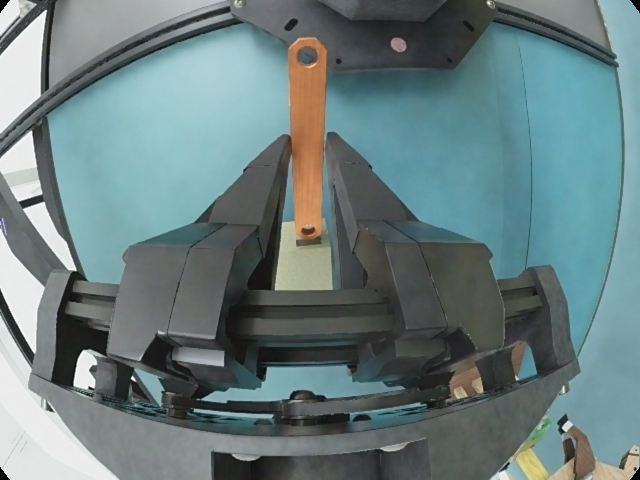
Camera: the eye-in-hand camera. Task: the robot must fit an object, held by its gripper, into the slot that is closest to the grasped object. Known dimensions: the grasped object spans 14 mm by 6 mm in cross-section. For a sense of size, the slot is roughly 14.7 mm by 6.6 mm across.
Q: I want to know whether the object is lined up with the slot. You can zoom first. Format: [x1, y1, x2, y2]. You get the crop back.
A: [240, 140, 370, 270]
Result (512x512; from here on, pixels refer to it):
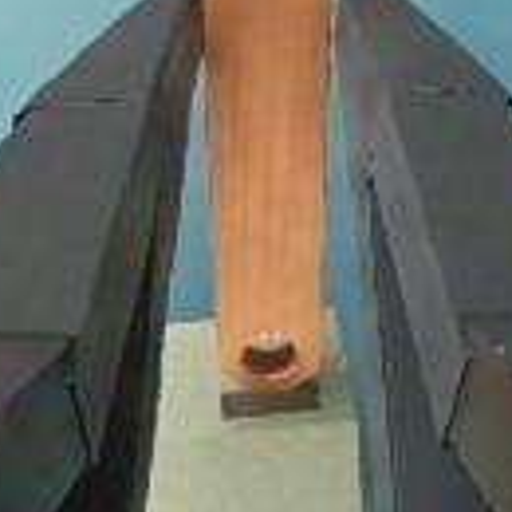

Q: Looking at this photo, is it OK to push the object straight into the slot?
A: No. Tilt the object's back end 4° left and 11° away from the camera, pivoting on its leading end. Shift the object 0.26 cm towards the camera. Then slide it straight in.

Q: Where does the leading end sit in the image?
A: (269, 377)

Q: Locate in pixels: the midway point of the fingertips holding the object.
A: (264, 51)

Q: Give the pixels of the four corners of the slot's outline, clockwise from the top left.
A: (220, 392), (319, 382), (323, 410), (221, 420)

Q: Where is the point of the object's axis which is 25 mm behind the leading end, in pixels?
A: (267, 244)

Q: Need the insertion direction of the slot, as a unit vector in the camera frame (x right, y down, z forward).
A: [0.06, 0.80, 0.60]

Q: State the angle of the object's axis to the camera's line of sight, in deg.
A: 43

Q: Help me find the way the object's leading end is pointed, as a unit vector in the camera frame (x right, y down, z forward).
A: [-0.02, 0.67, 0.74]

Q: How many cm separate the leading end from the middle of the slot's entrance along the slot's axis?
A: 0.24 cm

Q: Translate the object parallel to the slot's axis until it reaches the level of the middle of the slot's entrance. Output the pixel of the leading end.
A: (270, 390)

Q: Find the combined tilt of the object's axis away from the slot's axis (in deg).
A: 11
